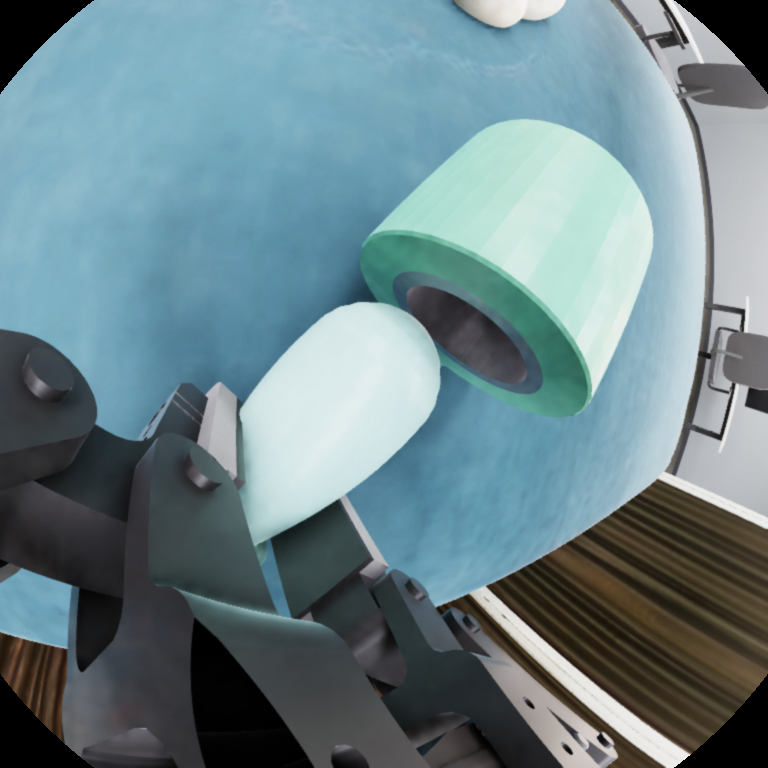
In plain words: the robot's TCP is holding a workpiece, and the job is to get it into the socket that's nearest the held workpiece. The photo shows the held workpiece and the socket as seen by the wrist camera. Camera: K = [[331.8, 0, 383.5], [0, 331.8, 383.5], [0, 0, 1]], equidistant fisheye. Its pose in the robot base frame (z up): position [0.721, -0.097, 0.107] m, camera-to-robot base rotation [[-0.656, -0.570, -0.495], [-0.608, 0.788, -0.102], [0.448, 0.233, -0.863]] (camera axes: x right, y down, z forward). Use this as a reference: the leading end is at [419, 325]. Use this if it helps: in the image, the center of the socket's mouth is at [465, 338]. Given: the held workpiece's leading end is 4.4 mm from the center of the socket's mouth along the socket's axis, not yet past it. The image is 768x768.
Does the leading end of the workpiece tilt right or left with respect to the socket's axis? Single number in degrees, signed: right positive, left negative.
8
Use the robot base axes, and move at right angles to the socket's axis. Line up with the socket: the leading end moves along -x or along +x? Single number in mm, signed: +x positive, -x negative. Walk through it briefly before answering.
Move right ≈ 10.0 mm, along [-0.84, 0.00, 0.54]
Move to the far side ≈ 0.9 mm, along [-0.54, 0.00, -0.84]
x: 10.0 × -0.84 + 0.9 × -0.54 = -8.9 mm
Answer: -8.9
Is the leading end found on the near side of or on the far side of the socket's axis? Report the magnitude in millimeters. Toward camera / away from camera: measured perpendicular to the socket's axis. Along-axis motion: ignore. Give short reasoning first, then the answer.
Leading end at [419, 325], socket at [465, 338]
Gap along the axis ≈ 4.4 mm
Pushed straight in, it lands at [430, 310]
Its miss has a component of 1.4 px to the near side
Scale that way ≈ 1.54 px/mm
Offset = 1.4 / 1.54 = 0.9 mm
Answer: Near side, 0.9 mm
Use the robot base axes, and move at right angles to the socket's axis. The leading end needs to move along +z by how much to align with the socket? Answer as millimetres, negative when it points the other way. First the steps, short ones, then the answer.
Move right ≈ 10.0 mm, along [-0.84, 0.00, 0.54]
Move to the far side ≈ 0.9 mm, along [-0.54, 0.00, -0.84]
z: 10.0 × 0.54 + 0.9 × -0.84 = 4.6 mm
Answer: 4.6
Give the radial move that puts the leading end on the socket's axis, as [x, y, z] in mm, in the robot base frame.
[-8.9, 0.0, 4.6]
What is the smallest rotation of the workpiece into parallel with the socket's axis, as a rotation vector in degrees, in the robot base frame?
[4, 0, 6]
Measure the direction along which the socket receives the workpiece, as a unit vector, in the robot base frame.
[0.00, -1.00, 0.00]
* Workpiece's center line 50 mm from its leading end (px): [260, 482]
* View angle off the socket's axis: 69 deg
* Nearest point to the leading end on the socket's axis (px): [454, 353]
